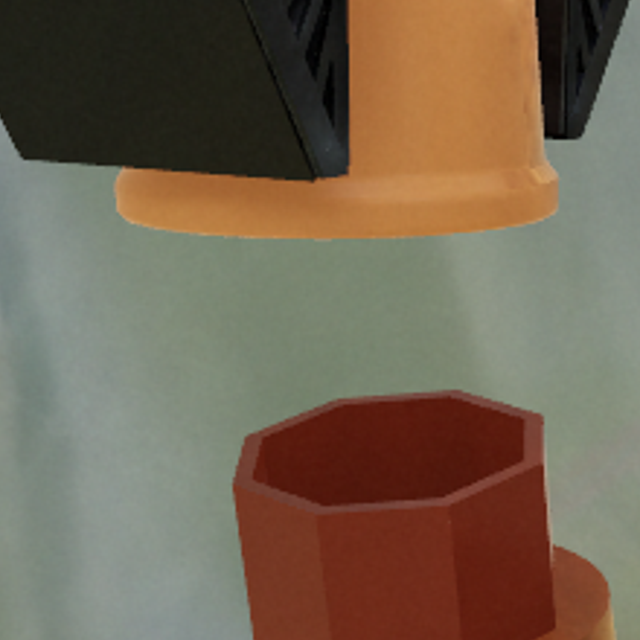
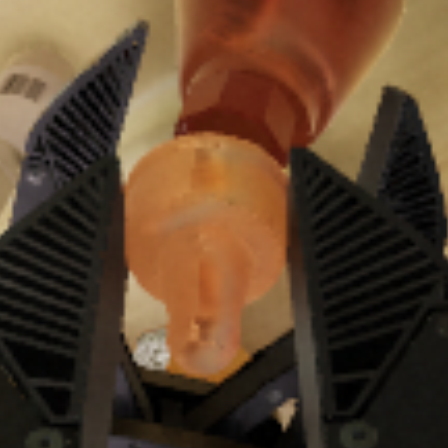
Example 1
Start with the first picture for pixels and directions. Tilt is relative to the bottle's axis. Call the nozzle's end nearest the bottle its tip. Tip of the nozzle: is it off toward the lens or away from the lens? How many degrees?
Toward the lens, 10°
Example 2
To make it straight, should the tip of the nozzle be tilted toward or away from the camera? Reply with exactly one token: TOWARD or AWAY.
AWAY
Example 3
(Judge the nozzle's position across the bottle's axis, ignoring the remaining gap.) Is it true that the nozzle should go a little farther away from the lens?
No
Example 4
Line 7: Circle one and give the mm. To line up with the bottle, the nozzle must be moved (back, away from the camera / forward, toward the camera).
Forward, toward the camera, 1.4 mm
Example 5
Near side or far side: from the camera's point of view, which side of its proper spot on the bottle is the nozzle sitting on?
Far side
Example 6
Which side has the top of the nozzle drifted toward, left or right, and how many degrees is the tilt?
Right, 5°
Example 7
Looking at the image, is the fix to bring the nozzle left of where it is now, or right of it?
The fix is to bring it right.
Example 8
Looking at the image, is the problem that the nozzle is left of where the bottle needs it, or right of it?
It's left of it.
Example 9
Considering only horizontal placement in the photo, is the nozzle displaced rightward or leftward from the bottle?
It's displaced leftward.
